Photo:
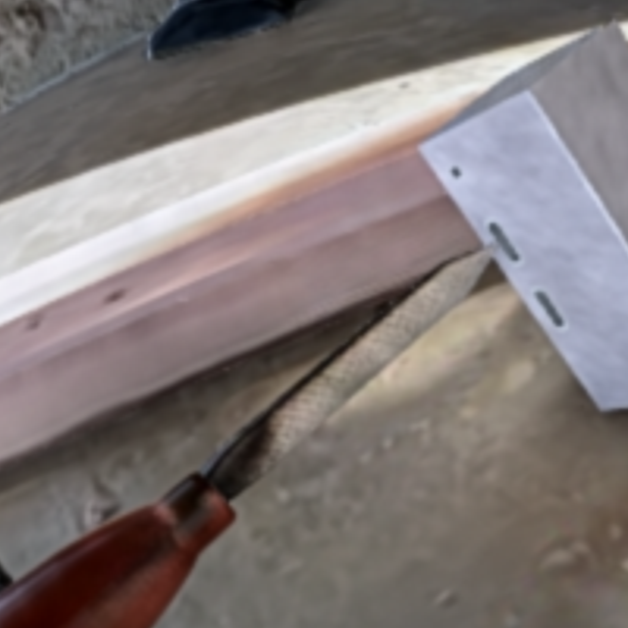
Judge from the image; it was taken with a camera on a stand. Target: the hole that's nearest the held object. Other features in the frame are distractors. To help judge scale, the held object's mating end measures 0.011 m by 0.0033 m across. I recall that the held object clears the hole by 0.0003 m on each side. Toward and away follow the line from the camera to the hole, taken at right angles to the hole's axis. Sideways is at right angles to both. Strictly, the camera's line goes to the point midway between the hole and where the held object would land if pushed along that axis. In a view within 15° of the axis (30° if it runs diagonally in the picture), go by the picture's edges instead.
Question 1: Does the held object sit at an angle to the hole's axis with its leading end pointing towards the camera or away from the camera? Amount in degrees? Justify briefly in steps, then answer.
If it were straight, the held object would be seen about 52° from end-on
It's seen about 67° from end-on
Its back end leans 67 - 52 = 15° away from the camera, so its leading end points towards the camera
So: 15 degrees towards

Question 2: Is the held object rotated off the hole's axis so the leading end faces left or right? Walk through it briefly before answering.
Leading end at [495, 245]
50 mm back along its center line: [339, 376]
If it were straight, that would be at [366, 379]
The difference has a component of 22.5 px left
At about 4.56 px/mm, that's 22.5 / 4.56 = 4.9 mm
Its back end leans asin(4.9 / 50) = 6° that way, so its leading end points right
So: right

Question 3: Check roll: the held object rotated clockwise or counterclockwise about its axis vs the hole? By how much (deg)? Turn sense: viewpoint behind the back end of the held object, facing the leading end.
15 degrees clockwise
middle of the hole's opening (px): [504, 242]
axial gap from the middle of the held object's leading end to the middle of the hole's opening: 1.7 mm
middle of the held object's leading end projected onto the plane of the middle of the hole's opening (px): [498, 241]
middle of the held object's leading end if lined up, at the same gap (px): [500, 246]
